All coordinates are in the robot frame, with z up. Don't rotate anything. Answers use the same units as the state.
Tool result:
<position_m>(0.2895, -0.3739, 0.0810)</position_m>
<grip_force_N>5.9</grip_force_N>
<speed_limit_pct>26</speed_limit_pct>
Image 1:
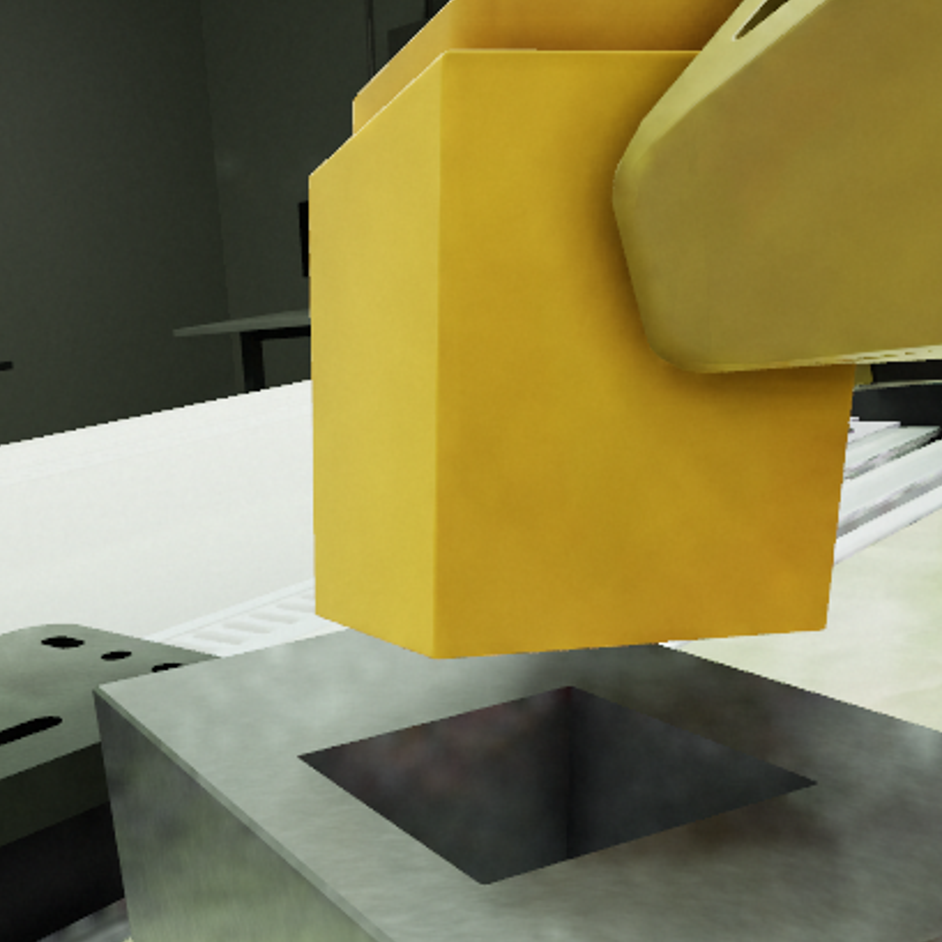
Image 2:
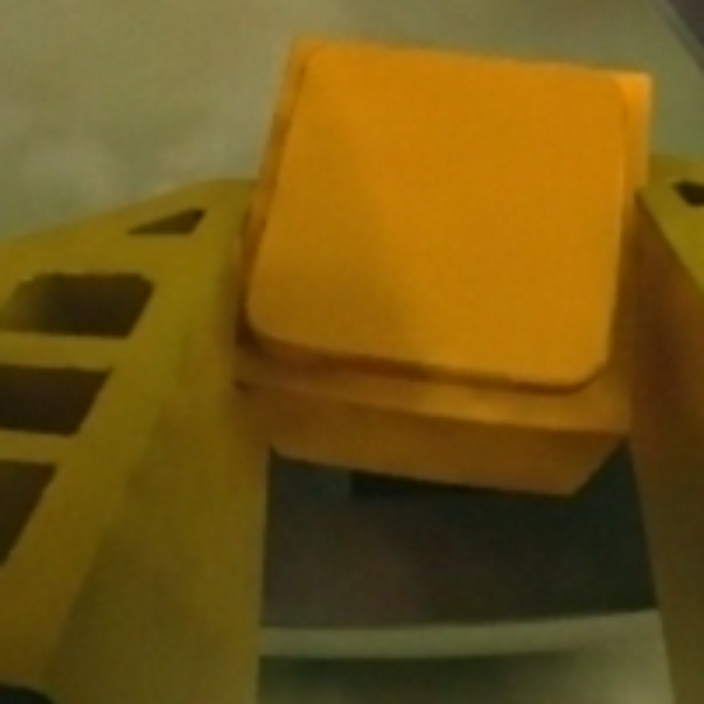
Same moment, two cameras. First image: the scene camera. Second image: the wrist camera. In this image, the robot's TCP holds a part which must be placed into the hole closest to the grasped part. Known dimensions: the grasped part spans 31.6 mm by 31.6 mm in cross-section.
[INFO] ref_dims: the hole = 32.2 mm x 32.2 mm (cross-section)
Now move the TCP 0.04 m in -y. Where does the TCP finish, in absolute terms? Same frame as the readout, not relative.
(0.2895, -0.4139, 0.0810)
